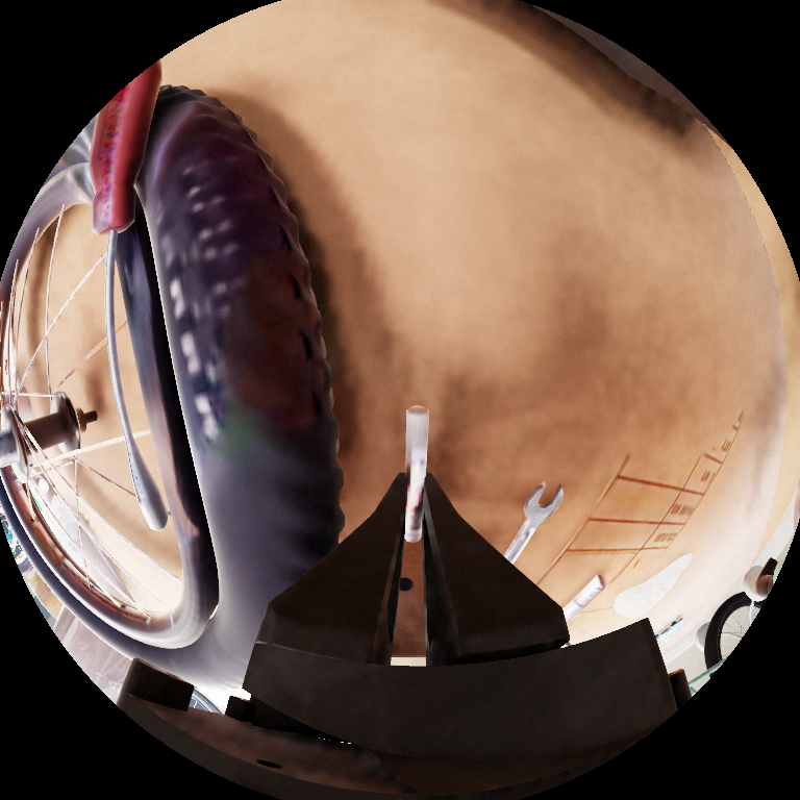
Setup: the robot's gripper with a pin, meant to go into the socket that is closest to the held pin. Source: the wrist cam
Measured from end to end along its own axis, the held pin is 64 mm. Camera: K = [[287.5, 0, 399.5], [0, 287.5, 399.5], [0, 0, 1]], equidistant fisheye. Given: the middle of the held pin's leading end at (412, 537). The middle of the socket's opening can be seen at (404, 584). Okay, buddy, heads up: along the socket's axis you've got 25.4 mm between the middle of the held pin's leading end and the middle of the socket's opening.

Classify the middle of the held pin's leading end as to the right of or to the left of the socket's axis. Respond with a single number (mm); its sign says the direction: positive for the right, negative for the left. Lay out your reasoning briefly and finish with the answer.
Leading end at (412, 537), socket at (404, 584)
Gap along the axis ≈ 25.4 mm
Pushed straight in, it lands at (409, 570)
Its miss has a component of 4.4 px to the right
Scale that way ≈ 2.05 px/mm
Offset = 4.4 / 2.05 = 2.1 mm
Answer: 2.1
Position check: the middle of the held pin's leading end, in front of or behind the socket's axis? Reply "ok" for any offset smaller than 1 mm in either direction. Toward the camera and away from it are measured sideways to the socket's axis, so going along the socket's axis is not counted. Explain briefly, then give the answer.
Leading end at (412, 537), socket at (404, 584)
Gap along the axis ≈ 25.4 mm
Pushed straight in, it lands at (409, 570)
Its miss has a component of 13.7 px away from the viewer
Scale that way ≈ 1.56 px/mm
Offset = 13.7 / 1.56 = 8.8 mm
Answer: Behind
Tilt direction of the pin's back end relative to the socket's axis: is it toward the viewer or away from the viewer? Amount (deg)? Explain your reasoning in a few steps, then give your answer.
Leading end at (412, 537)
50 mm back along its center line: (416, 445)
If it were straight, that would be at (419, 438)
The difference has a component of 6.6 px toward the viewer
At about 1.3 px/mm, that's 6.6 / 1.3 = 5.1 mm
Its back end leans asin(5.1 / 50) = 6° that way, so its leading end points away from the viewer
Answer: Toward, 6°
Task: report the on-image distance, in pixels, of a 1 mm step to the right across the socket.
2.1
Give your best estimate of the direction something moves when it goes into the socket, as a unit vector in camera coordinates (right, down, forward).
[-0.03, 0.95, 0.32]
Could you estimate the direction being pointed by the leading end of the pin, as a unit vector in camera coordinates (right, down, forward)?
[0.00, 0.91, 0.42]
